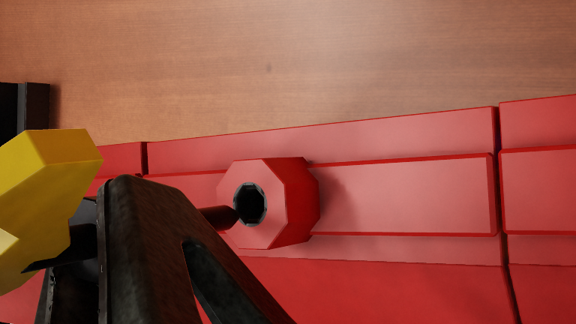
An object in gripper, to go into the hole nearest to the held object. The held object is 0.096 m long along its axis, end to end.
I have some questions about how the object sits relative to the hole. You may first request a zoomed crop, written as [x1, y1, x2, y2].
[180, 150, 280, 250]
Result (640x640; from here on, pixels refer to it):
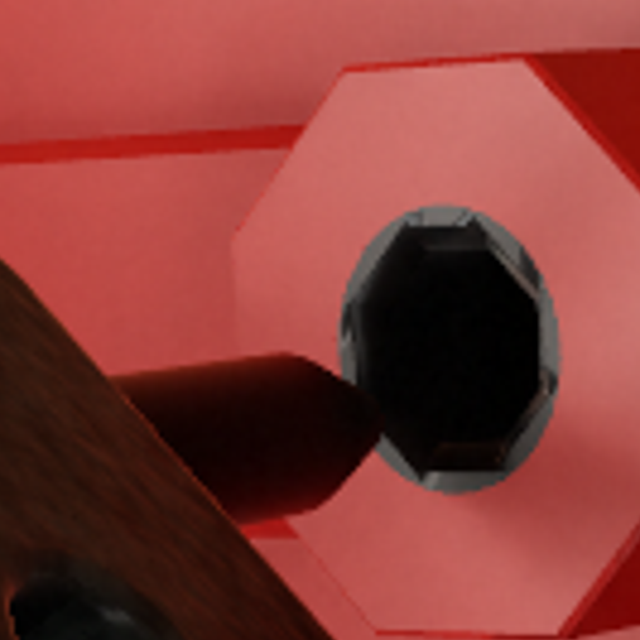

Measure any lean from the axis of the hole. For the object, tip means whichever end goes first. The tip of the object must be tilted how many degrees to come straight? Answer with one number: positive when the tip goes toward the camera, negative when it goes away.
+14.1°

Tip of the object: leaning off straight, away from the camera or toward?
Away

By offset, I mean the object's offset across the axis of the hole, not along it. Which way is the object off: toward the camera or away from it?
Away from the camera, 3.2 mm.

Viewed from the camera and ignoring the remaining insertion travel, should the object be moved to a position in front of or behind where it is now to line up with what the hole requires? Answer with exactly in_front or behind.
in_front

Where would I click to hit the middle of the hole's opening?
(447, 349)

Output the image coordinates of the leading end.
(357, 421)

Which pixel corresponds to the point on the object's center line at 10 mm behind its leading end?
(230, 443)

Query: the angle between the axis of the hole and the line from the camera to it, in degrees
40.2 degrees

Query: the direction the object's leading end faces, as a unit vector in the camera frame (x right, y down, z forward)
[0.38, 0.00, 0.92]

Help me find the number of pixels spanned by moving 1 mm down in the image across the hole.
26.5

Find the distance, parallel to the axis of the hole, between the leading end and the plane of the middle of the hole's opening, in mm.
1.9 mm

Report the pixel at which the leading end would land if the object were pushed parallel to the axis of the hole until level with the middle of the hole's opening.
(390, 417)

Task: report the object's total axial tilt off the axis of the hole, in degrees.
14.1 degrees
